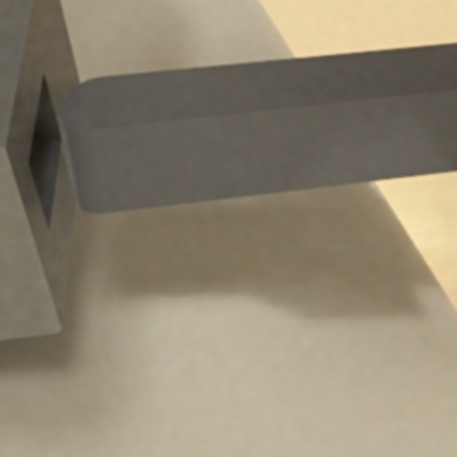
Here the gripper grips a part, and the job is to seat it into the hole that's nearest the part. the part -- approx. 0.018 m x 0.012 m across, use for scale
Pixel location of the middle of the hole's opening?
(46, 150)
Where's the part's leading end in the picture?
(63, 146)
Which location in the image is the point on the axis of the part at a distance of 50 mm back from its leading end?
(430, 107)
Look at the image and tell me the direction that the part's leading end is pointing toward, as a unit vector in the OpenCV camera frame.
[-0.99, 0.10, -0.12]
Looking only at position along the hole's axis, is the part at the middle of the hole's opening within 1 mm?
no
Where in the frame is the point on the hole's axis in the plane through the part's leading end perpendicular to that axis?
(66, 148)
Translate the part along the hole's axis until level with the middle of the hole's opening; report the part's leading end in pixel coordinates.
(43, 148)
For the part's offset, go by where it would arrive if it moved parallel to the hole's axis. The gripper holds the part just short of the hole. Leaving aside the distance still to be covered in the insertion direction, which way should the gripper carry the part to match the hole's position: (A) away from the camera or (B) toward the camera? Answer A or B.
A
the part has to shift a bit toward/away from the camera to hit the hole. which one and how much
away, 2 mm
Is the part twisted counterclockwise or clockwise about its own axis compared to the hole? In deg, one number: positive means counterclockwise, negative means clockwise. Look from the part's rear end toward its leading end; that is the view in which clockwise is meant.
-16
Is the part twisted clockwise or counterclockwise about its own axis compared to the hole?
clockwise
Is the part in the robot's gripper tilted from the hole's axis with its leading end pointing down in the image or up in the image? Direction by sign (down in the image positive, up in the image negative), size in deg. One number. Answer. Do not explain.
0
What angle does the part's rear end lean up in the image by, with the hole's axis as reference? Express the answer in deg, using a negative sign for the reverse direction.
0
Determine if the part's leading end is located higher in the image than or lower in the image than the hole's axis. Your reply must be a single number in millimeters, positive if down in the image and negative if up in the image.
0
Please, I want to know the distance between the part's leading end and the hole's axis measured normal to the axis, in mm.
2 mm
